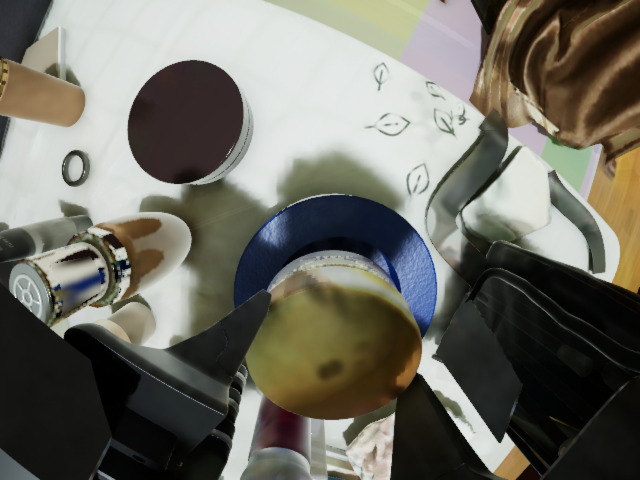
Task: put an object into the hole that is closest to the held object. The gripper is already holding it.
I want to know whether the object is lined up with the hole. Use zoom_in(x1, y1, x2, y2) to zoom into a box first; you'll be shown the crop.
zoom_in(190, 180, 420, 410)
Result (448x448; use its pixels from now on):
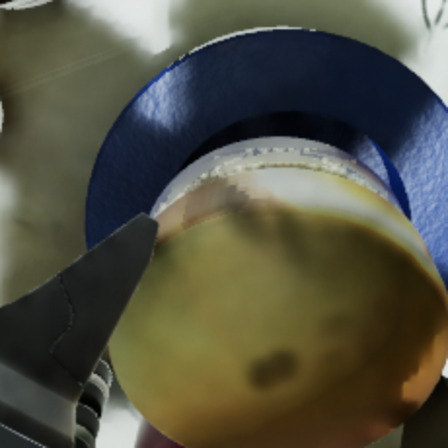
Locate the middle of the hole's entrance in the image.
[287, 237]
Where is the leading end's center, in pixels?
[276, 261]
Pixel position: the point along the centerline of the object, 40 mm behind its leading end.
[282, 364]
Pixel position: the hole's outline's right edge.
[410, 210]
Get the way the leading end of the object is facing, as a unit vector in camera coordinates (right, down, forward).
[0.00, -0.31, 0.95]
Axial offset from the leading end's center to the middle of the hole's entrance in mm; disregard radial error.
19 mm
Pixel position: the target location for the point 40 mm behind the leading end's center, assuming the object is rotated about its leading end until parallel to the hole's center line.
[289, 338]
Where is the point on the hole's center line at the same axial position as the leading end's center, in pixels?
[293, 262]
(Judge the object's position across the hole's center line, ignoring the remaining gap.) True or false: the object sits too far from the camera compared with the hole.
False
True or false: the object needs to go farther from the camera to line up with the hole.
True
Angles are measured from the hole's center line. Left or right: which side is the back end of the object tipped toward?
Left
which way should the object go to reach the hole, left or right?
right
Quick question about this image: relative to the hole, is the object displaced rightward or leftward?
It's displaced leftward.
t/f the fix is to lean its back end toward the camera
true
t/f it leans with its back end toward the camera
false
